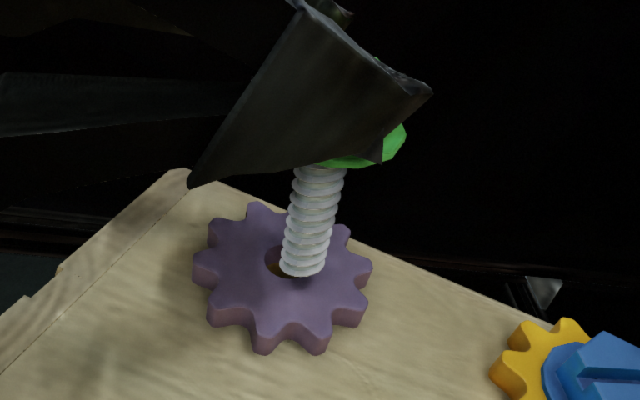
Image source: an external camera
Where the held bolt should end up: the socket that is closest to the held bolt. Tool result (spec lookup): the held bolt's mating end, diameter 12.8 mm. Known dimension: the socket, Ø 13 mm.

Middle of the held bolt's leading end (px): (298, 267)
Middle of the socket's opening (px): (287, 260)
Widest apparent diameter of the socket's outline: 45 px
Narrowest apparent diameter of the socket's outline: 33 px
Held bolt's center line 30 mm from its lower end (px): (315, 183)
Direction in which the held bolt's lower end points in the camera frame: [-0.16, 0.77, 0.62]
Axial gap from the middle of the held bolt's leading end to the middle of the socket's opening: 5 mm
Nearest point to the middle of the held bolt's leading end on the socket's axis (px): (289, 250)
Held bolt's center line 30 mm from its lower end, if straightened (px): (321, 185)
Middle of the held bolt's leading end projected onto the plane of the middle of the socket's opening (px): (295, 277)

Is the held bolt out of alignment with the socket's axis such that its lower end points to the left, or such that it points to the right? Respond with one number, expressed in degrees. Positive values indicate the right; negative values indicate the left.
3

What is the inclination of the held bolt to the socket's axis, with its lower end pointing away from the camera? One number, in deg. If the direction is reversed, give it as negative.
-1

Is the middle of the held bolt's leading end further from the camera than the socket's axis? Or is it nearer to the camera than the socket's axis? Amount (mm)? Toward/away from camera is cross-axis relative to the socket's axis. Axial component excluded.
Nearer, 5 mm

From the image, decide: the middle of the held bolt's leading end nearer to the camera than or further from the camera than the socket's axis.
Nearer
